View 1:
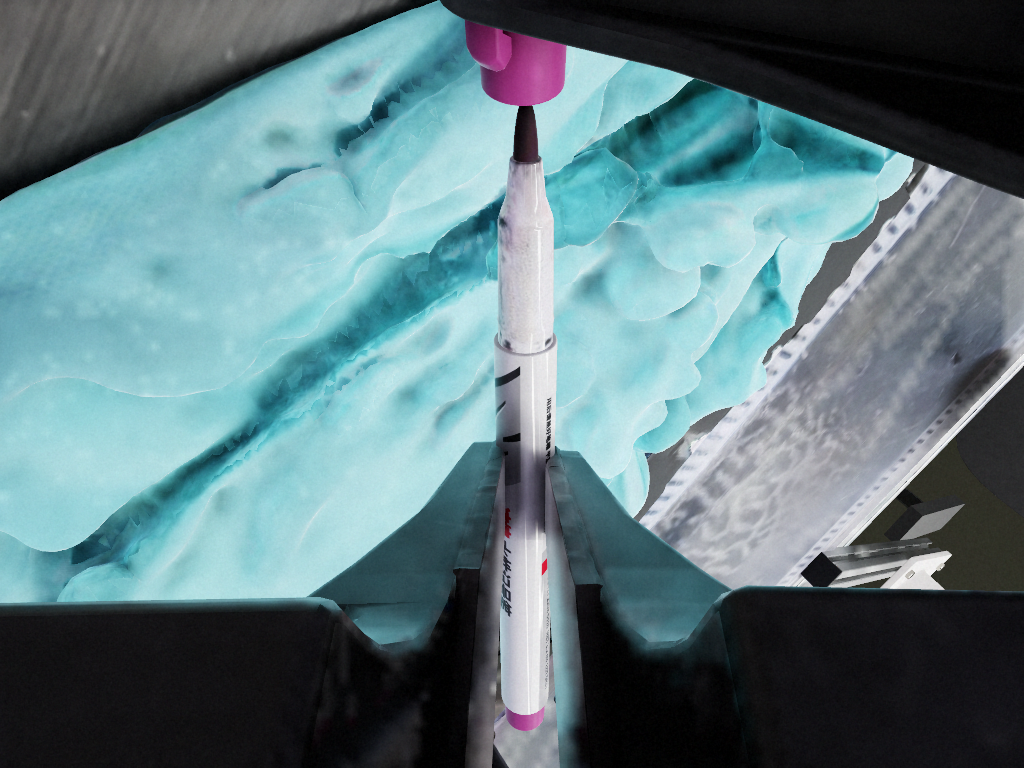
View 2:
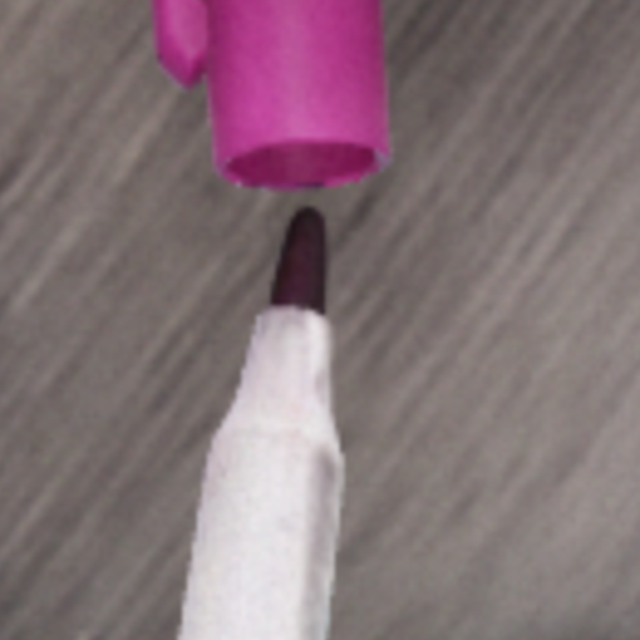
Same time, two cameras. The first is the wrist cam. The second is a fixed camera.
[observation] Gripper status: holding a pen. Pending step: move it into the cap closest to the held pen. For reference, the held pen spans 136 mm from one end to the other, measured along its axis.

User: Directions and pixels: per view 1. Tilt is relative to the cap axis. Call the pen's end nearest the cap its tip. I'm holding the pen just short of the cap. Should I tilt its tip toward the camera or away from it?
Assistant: Toward the camera.
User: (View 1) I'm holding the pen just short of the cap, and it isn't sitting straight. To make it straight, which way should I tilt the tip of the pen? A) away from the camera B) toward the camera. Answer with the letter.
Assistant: B
